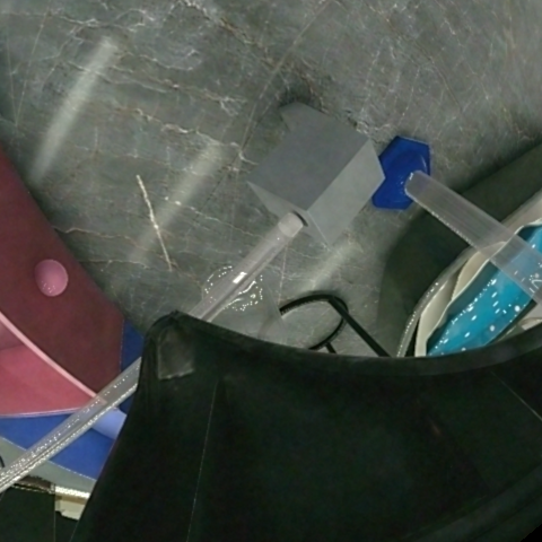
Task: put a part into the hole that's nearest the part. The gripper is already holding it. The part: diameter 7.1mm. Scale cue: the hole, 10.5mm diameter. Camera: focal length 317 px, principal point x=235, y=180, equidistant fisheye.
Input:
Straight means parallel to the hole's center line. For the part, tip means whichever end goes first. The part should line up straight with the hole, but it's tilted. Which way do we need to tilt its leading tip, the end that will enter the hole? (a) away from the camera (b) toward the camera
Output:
b
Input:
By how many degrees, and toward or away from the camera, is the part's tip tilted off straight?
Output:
12 degrees, away from the camera.
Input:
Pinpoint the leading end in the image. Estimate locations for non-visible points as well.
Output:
x=294, y=220
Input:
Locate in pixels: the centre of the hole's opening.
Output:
x=297, y=216
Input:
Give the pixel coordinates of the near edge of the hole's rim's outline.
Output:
x=300, y=214
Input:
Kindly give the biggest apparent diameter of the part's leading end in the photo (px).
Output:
20
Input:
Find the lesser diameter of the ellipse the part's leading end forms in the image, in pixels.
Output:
8
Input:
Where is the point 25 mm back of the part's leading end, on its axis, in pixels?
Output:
x=247, y=270
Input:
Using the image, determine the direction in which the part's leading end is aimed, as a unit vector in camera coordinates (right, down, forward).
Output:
[0.69, -0.62, 0.37]
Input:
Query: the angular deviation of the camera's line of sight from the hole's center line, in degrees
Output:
77
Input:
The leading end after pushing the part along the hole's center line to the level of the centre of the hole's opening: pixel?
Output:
x=297, y=217
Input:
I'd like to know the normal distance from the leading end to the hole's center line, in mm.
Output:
0.4
